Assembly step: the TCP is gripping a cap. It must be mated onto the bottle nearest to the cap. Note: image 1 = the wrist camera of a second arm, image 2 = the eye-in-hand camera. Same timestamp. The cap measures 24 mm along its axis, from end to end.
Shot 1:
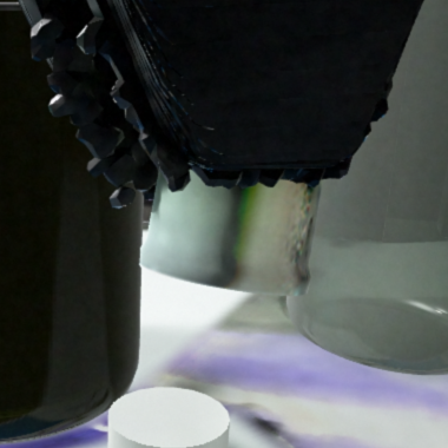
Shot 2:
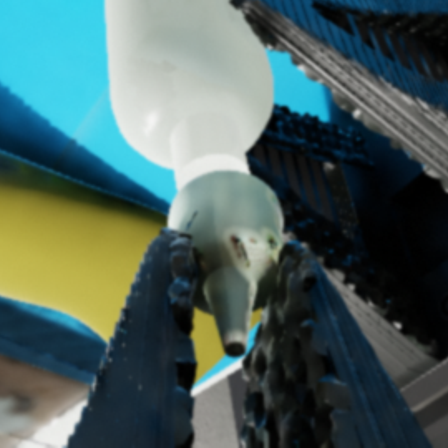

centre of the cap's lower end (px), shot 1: [223, 277]
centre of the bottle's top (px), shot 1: [168, 415]
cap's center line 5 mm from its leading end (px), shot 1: [233, 220]
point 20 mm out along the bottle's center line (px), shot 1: [177, 195]
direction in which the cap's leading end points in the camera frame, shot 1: [-0.15, 0.97, 0.21]
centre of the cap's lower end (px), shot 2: [225, 218]
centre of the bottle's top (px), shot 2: [213, 181]
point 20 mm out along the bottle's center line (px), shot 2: [233, 292]
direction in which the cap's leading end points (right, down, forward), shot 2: [-0.06, -0.54, 0.84]
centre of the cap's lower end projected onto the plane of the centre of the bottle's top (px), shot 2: [213, 154]
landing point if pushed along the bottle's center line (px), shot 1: [215, 399]
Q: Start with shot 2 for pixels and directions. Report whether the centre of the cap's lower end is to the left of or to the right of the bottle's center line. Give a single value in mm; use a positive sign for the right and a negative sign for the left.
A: 0.7
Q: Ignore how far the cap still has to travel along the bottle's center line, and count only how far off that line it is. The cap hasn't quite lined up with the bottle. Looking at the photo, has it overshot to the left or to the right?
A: It has overshot to the right.
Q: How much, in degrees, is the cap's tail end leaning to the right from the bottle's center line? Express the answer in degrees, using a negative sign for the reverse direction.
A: -4
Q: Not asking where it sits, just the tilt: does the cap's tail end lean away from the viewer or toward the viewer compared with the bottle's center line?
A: toward
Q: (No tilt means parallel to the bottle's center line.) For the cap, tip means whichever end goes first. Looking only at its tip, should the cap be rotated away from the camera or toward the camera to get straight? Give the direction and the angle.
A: Toward the camera, 14°
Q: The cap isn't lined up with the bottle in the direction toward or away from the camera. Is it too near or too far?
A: Too near
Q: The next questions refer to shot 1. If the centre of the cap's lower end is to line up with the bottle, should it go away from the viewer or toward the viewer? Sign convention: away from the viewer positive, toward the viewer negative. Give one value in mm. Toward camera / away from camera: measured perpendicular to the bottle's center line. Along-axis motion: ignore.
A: -3.5
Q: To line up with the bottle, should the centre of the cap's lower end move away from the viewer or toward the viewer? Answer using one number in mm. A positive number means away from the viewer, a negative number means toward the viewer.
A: -3.5
